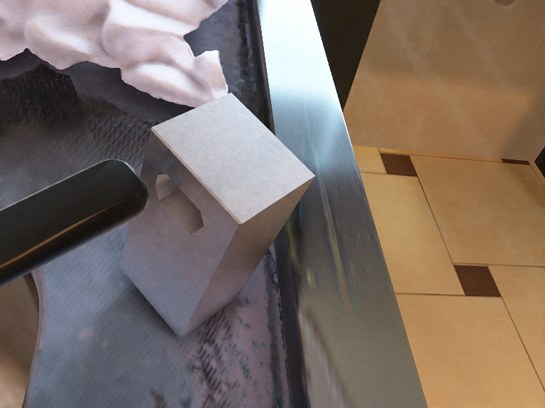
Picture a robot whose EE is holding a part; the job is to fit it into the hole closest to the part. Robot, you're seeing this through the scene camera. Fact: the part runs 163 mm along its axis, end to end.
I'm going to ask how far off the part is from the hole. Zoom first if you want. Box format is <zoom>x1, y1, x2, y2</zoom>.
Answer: <zoom>0, 70, 270, 340</zoom>
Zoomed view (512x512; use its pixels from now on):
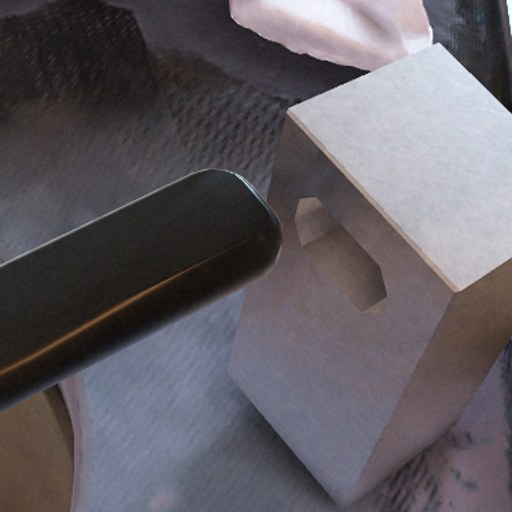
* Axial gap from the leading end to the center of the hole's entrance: 3.0 mm
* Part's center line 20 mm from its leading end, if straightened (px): [139, 268]
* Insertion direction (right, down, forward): [0.66, -0.44, 0.61]
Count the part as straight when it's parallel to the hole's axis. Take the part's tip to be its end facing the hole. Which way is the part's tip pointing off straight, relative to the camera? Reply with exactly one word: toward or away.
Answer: toward
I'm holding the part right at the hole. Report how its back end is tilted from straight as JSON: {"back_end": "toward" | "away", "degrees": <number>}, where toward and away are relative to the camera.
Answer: {"back_end": "away", "degrees": 2}
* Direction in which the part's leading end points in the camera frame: [0.68, -0.44, 0.59]
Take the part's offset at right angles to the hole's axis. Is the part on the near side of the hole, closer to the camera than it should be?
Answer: No
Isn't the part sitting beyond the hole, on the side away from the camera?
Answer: Yes
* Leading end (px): [261, 207]
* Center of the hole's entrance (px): [339, 256]
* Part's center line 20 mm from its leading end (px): [138, 268]
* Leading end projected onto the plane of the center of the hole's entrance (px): [278, 198]
